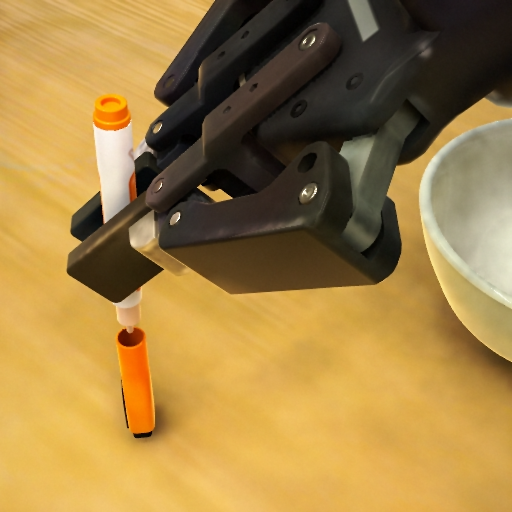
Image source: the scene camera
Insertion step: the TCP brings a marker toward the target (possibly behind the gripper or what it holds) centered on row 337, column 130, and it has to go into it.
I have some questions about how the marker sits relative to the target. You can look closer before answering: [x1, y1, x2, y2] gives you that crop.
[80, 260, 180, 360]
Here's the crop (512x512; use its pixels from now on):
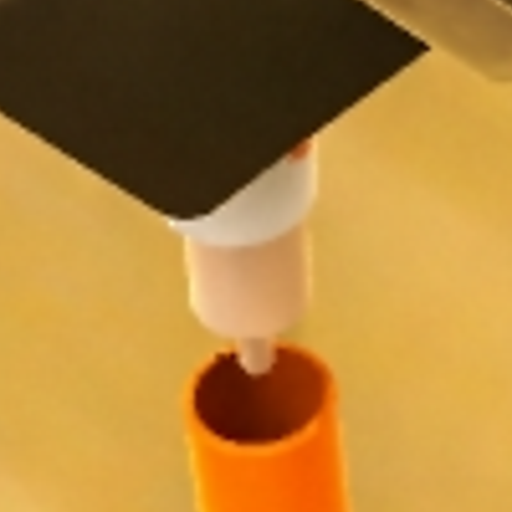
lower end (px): (257, 369)
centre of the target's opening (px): (259, 394)
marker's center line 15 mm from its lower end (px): (246, 215)
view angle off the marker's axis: 42 deg
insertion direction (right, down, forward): [-0.01, 0.73, 0.68]
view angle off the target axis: 42 deg
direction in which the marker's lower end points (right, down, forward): [-0.05, 0.73, 0.68]
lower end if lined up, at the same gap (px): (256, 372)
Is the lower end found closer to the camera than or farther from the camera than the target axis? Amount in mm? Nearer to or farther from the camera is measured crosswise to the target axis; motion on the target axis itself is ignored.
0 mm
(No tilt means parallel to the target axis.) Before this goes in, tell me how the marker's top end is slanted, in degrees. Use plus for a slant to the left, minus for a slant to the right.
-2°
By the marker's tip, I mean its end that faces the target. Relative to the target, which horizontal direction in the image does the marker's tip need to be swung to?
Right
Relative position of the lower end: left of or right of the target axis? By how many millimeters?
0 mm
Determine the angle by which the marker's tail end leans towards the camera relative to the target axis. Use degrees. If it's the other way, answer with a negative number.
1
